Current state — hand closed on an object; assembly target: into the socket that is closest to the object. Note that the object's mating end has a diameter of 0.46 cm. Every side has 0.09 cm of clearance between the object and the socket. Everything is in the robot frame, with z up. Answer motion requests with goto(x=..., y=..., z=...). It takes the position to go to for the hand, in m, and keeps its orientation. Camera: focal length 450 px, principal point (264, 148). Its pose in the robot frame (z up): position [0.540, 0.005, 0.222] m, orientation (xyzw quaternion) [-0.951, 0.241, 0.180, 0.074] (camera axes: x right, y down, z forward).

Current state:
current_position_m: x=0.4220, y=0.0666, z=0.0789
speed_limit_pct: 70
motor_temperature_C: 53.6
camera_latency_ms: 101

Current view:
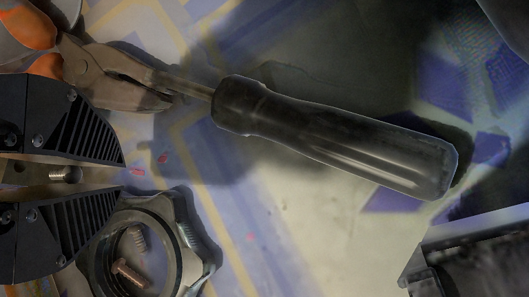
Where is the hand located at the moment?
x=0.4220, y=0.0666, z=0.0789

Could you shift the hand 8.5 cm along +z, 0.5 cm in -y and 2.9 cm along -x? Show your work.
Now at x=0.4220, y=0.0666, z=0.0789
Move by x=-0.0290, y=-0.0050, z=0.0850
x: 0.4220 - 0.0290 = 0.3930
y: 0.0666 - 0.0050 = 0.0616
z: 0.0789 + 0.0850 = 0.1639
Answer: goto(x=0.3930, y=0.0616, z=0.1639)

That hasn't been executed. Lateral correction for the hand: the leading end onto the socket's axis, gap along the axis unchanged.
goto(x=0.4218, y=0.0663, z=0.0781)
